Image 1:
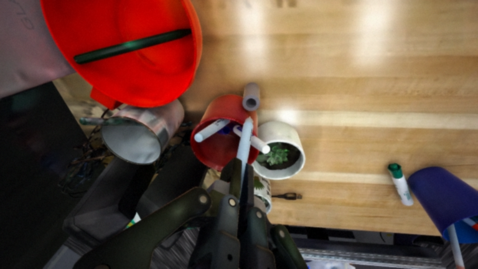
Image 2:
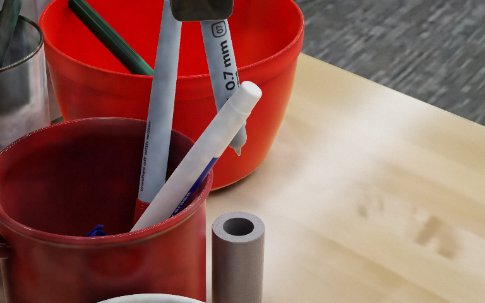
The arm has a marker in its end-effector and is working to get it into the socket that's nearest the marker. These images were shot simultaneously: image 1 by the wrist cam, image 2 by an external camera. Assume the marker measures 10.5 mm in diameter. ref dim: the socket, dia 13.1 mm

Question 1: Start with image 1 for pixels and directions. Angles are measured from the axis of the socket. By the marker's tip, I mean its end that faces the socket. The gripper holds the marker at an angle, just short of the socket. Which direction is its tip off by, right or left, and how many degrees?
Right, 4 degrees
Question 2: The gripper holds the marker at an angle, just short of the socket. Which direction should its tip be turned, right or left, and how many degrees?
Left, 4 degrees
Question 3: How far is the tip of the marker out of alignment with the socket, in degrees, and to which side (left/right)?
4 degrees, right
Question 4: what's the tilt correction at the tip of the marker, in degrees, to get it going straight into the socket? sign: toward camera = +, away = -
-9°
